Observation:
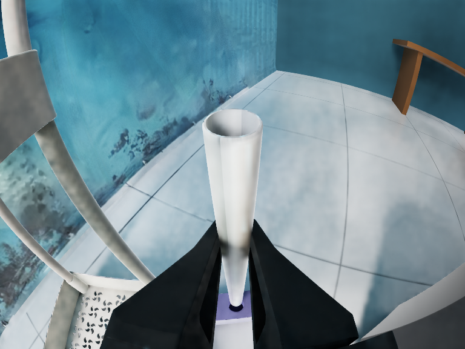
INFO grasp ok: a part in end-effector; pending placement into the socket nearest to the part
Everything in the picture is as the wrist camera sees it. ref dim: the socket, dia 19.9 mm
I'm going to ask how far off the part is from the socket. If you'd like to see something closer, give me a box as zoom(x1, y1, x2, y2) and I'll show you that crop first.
zoom(180, 249, 280, 349)
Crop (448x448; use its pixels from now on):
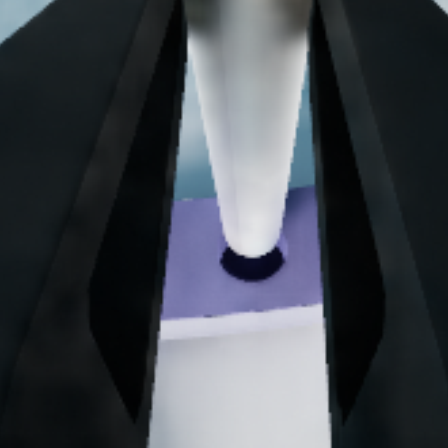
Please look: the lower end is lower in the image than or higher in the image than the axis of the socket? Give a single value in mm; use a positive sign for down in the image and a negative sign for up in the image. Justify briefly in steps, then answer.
Lower end at [252, 231], socket at [251, 249]
Gap along the axis ≈ 0.8 mm
Pushed straight in, it lands at [252, 231]
Its miss has a component of 17.5 px up in the image
Scale that way ≈ 3.23 px/mm
Offset = 17.5 / 3.23 = 5.4 mm
Answer: -5.4
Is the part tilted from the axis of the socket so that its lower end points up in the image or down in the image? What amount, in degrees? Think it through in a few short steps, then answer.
Lower end at [252, 231]
50 mm back along its center line: [251, 198]
If it were straight, that would be at [251, 184]
The difference has a component of 13.3 px down in the image
At about 3.87 px/mm, that's 13.3 / 3.87 = 3.4 mm
Its top leans asin(3.4 / 50) = 4° that way, so its lower end points up in the image
Answer: Up, 4 degrees
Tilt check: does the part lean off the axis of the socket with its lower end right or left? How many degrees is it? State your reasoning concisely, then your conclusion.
Lower end at [252, 231]
50 mm back along its center line: [251, 198]
If it were straight, that would be at [251, 184]
The difference has a component of 0.5 px right
At about 4.26 px/mm, that's 0.5 / 4.26 = 0.1 mm
Its top leans asin(0.1 / 50) = 0° that way
Answer: 0 degrees
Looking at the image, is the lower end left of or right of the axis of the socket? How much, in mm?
Right, 0.2 mm
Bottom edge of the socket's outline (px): [252, 281]
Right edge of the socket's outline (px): [287, 248]
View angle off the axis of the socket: 12 degrees
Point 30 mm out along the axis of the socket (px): [251, 225]
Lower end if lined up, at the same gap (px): [251, 248]
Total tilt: 4 degrees
